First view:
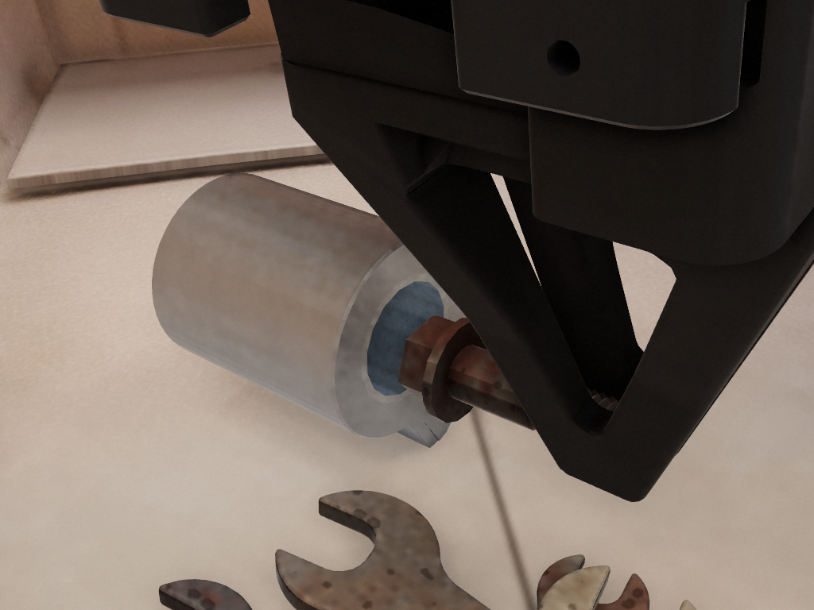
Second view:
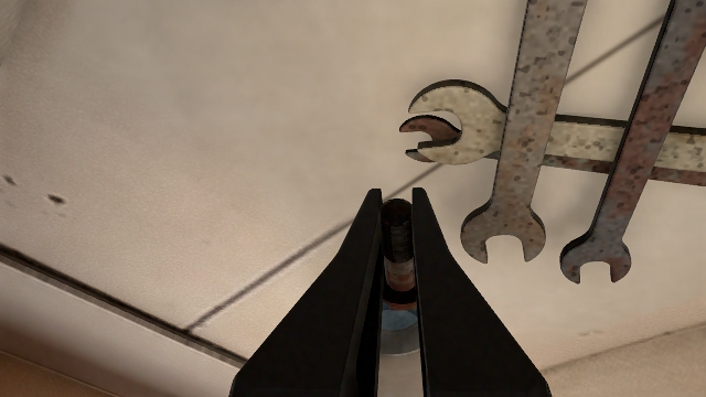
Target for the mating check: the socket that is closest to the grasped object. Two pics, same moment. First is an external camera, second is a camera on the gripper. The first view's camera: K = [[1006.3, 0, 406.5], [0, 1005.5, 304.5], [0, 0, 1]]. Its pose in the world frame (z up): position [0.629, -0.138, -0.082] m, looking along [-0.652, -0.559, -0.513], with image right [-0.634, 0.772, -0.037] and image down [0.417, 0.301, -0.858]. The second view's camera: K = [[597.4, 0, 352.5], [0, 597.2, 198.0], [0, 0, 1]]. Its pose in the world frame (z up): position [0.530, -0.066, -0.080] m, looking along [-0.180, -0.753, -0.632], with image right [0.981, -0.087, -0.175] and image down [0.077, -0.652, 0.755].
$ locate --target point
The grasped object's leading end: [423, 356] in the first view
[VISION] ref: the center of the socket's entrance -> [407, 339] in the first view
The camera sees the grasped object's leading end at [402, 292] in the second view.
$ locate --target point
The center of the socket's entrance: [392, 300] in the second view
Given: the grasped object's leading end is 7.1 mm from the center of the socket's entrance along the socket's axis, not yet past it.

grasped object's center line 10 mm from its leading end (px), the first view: [468, 373]
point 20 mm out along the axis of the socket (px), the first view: [494, 375]
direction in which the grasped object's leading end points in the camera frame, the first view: [-0.78, -0.28, 0.56]
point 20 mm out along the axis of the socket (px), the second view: [390, 266]
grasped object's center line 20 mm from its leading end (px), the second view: [400, 258]
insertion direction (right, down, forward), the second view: [0.09, 0.65, 0.75]
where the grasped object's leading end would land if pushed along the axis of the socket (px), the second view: [403, 303]
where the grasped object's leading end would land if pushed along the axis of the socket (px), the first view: [393, 343]
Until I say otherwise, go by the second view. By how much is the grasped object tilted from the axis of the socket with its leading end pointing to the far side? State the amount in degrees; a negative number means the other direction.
1.1
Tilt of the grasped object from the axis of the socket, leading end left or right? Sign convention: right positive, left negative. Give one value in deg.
1.0
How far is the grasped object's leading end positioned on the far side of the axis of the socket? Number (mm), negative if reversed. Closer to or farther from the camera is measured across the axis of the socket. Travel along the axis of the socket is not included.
-2
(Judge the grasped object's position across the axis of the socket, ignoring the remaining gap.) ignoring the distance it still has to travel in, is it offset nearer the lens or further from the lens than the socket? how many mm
nearer the lens, 2 mm
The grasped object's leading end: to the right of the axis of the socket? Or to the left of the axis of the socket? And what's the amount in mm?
right, 4 mm
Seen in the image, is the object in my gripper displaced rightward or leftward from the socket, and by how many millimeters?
Rightward, 4 mm
